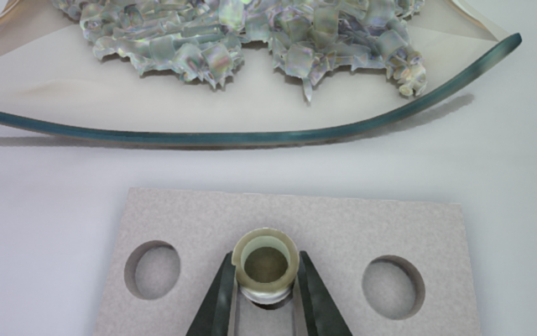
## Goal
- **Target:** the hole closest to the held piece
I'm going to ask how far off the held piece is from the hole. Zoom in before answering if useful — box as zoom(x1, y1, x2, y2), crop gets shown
zoom(220, 206, 350, 336)
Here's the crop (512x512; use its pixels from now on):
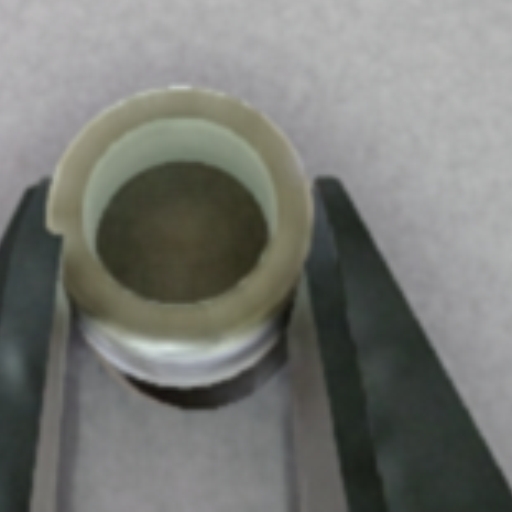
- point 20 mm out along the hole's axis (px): [167, 248]
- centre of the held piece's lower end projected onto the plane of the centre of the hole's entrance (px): [189, 278]
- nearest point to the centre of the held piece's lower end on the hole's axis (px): [188, 276]
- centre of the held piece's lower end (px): [184, 272]

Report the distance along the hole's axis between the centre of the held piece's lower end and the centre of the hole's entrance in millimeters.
Unclear from nearly end-on: probably 0 to 9 mm. A look from the side would settle it.

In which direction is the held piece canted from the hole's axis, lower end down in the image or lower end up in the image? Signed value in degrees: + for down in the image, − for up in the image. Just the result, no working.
12

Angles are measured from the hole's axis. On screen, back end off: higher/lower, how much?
Higher, 12°
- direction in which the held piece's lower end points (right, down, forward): [0.02, 0.57, 0.82]
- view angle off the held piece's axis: 17°

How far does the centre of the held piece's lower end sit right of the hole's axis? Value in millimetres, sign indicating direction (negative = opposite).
-0.2

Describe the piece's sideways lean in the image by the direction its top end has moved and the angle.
Right, 3°

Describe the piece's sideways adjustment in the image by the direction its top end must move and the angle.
Left, 3°
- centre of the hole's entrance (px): [193, 282]
